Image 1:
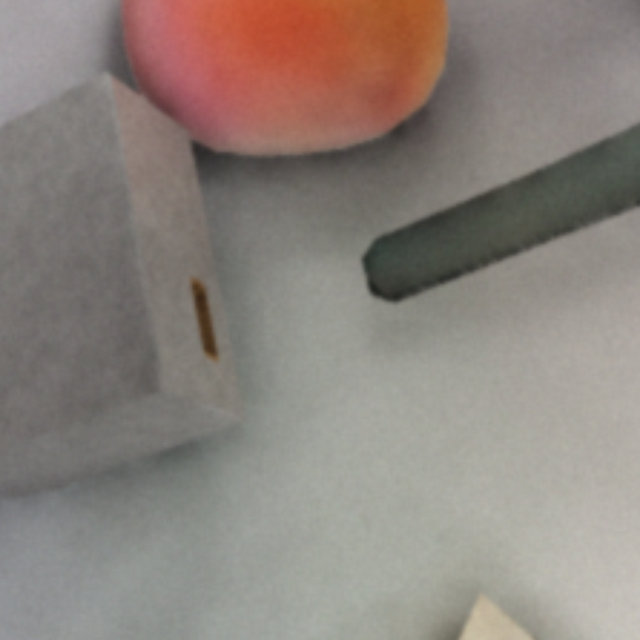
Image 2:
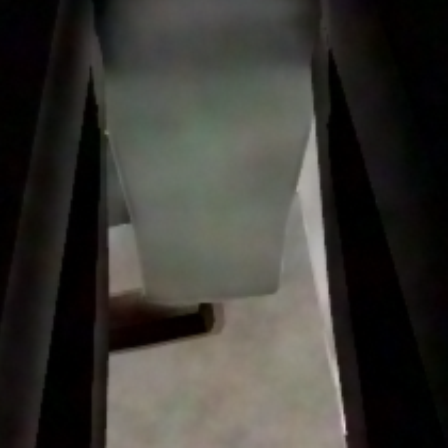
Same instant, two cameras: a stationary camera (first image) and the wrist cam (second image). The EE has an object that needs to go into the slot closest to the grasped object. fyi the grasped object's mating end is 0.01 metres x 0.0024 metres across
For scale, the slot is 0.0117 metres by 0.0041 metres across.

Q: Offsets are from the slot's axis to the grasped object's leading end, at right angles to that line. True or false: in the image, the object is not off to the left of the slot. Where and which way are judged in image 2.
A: True
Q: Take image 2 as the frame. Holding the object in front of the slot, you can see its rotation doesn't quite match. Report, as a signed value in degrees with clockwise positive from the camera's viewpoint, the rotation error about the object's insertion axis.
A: +7.4 degrees
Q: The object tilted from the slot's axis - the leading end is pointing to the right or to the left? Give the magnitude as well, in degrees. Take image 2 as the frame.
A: right, 1.7 deg
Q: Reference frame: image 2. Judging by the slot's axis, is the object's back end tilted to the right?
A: no
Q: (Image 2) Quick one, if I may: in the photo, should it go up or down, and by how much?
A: Up, 1.7 mm
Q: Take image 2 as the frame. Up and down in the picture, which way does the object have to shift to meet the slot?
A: Up
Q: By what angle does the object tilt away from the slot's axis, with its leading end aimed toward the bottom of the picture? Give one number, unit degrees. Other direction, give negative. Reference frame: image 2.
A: -0.1
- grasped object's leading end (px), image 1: [368, 277]
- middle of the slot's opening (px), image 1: [204, 319]
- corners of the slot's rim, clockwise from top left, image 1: [190, 280], [204, 288], [217, 357], [204, 351]
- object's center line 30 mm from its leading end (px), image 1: [575, 190]
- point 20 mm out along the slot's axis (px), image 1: [320, 272]
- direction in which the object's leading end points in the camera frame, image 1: [-0.84, 0.37, 0.39]
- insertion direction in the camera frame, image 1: [-0.84, 0.35, 0.41]
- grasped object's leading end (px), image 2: [211, 286]
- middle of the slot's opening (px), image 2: [143, 318]
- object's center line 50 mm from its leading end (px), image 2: [209, 143]
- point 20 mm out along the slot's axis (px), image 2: [144, 278]
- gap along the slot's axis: 27.7 mm
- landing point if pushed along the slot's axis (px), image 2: [202, 340]
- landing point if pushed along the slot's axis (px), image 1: [201, 342]
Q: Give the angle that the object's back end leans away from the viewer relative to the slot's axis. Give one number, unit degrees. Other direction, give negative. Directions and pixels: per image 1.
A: 0.8
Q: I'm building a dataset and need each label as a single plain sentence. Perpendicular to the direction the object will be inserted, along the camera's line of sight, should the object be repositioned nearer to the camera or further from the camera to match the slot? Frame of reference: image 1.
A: It should be repositioned further from the camera.
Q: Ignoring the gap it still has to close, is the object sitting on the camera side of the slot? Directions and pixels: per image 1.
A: Yes
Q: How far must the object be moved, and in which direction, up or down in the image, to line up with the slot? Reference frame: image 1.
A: 3.2 mm up
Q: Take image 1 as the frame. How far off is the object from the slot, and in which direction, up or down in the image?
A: 3.2 mm down
